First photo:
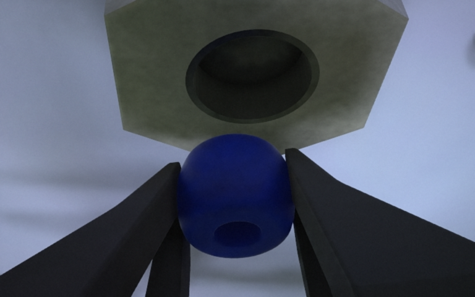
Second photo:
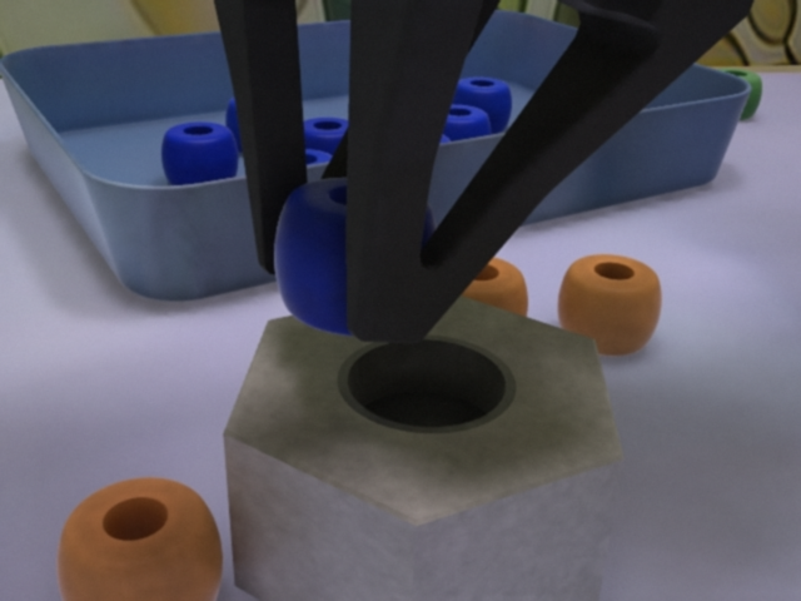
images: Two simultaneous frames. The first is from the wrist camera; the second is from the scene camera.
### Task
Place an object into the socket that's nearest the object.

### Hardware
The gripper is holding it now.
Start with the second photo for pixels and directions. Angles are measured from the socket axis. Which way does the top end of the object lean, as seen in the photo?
Right

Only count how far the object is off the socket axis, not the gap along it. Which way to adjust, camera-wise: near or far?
Far.

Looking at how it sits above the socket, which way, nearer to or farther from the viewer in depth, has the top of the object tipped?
Away from the viewer

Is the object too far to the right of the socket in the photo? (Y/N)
N

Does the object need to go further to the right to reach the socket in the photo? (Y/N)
Y

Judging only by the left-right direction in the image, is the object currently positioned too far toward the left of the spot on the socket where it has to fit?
Yes
